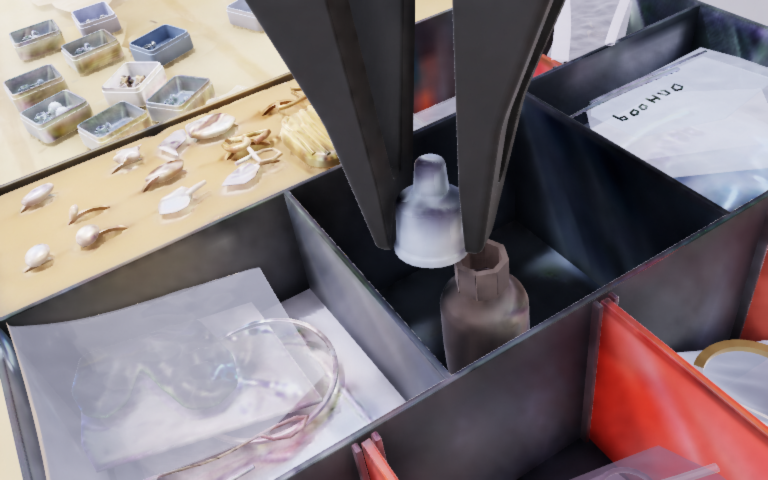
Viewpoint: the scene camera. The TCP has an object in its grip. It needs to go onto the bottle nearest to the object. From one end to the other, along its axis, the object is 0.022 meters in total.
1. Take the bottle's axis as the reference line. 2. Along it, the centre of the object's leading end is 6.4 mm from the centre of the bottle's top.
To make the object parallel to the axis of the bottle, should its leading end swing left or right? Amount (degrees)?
right, 4 deg
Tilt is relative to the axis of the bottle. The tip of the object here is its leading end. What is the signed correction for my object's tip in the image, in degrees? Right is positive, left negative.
4°
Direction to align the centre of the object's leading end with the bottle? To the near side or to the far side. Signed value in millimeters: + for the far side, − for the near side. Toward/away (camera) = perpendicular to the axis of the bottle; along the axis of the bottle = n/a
3
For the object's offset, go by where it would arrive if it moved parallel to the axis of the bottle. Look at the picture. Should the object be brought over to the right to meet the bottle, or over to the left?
right
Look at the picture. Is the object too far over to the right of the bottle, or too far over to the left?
left
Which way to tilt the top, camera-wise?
Toward the camera.
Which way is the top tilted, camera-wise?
Away from the camera.
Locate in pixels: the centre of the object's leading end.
(431, 248)
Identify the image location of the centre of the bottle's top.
(480, 256)
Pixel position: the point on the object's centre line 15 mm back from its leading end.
(430, 187)
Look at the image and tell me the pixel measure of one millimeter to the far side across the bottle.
3.0
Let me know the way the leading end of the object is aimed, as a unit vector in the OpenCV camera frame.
[0.05, 0.86, 0.51]
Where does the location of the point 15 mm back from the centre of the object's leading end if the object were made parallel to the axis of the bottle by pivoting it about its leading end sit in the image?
(425, 195)
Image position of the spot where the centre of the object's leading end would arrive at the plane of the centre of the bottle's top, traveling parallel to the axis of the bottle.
(433, 268)
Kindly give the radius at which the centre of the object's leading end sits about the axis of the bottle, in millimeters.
11 mm
